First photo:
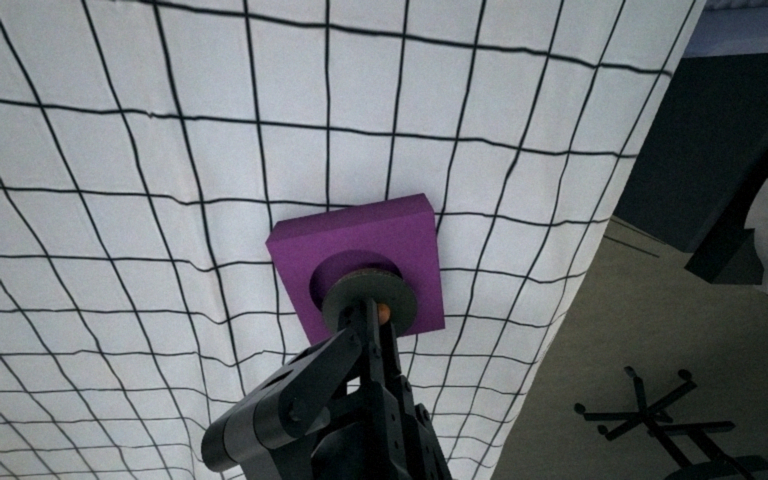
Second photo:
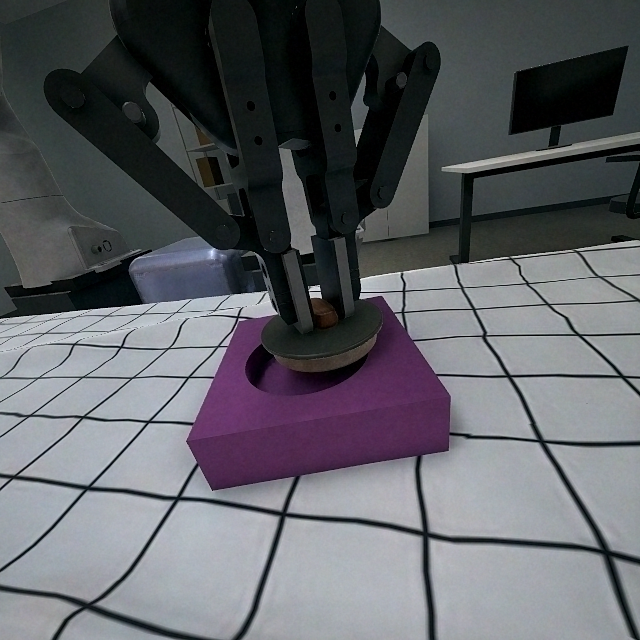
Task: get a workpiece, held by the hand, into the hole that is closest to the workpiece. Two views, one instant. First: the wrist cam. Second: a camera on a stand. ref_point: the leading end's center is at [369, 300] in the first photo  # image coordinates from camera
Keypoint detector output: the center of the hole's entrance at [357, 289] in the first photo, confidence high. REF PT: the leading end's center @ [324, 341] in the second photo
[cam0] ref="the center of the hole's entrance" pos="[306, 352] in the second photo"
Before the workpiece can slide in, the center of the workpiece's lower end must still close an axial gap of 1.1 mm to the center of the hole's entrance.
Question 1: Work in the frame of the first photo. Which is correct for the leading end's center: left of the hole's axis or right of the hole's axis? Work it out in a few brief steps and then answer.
Leading end at [369, 300], hole at [357, 289]
Gap along the axis ≈ 1.1 mm
Pushed straight in, it lands at [369, 299]
Its miss has a component of 12.0 px right
Scale that way ≈ 1.52 px/mm
Offset = 12.0 / 1.52 = 7.9 mm
So: Right
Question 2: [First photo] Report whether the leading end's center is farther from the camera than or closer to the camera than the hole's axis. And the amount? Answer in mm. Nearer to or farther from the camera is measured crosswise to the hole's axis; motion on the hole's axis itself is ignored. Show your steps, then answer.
The first photo: leading end at [369, 300], hole at [357, 289]
The second photo: leading end at [324, 341], hole at [306, 352]
Let g be the gap along the axis, d the offset away from the first photo's camera, and s the offset to the right in the first photo
s ≈ 7.9 mm
In the first photo it looks 7.0 mm out along the axis: 0.63 g + 0.78 d - 0.03 s = 7.0
In the second photo it looks 3.6 mm out along the axis: 0.85 g - 0.15 d + 0.5 s = 3.6
Solving: g = 1.1 mm, d = 8.4 mm
So: 8.4 mm farther
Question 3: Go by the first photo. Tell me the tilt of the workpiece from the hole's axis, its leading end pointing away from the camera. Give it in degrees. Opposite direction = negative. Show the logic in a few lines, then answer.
If it were straight, the workpiece would be seen about 41° from end-on
It's seen about 41° from end-on
Its back end leans 41 - 41 = 0°
So: 0
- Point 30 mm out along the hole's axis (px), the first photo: [357, 324]
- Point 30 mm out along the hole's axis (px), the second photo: [293, 297]
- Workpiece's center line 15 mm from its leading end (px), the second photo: [319, 315]
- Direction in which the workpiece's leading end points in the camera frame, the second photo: [0.18, 0.88, 0.43]
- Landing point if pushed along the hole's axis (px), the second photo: [324, 343]
